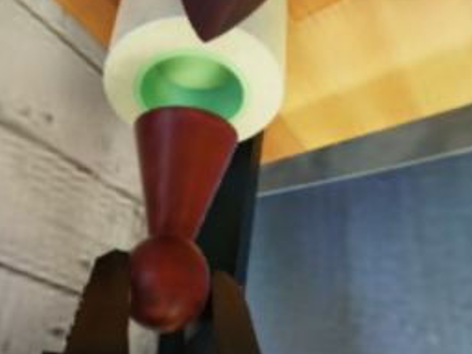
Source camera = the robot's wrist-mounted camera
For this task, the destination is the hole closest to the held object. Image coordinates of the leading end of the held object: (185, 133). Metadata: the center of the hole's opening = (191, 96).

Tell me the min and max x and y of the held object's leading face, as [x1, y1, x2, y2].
[133, 104, 238, 156]
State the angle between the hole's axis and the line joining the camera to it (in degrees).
48.4°
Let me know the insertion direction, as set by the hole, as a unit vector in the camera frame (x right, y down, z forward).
[0.14, -0.92, 0.37]
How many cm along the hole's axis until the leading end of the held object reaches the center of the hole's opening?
2.12 cm
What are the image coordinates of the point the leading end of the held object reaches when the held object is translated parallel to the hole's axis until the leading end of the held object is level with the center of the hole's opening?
(191, 88)
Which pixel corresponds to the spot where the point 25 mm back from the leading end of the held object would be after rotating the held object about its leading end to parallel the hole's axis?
(177, 192)
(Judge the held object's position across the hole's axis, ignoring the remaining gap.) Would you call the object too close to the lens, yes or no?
Yes
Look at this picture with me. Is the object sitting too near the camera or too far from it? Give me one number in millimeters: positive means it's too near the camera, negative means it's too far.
+4.3 mm
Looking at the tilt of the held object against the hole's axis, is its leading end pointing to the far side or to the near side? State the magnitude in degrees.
Near side, 9.4°
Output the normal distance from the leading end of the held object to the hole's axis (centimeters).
0.43 cm
